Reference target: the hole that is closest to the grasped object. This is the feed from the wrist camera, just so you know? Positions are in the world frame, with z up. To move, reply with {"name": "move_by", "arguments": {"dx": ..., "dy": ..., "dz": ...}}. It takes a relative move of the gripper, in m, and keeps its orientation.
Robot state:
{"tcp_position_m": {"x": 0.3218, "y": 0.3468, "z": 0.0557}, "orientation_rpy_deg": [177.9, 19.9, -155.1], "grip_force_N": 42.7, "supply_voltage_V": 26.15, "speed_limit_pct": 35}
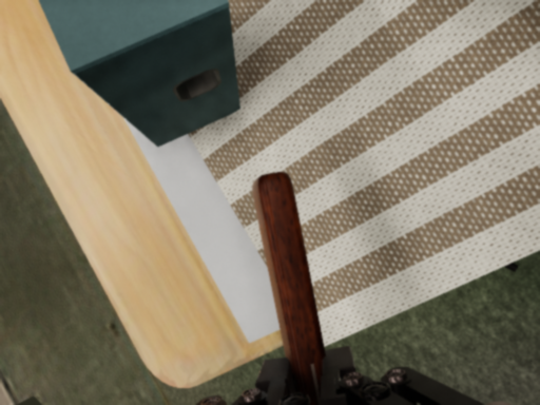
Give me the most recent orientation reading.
[177.9, 19.9, -155.1]
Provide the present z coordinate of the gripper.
0.0557
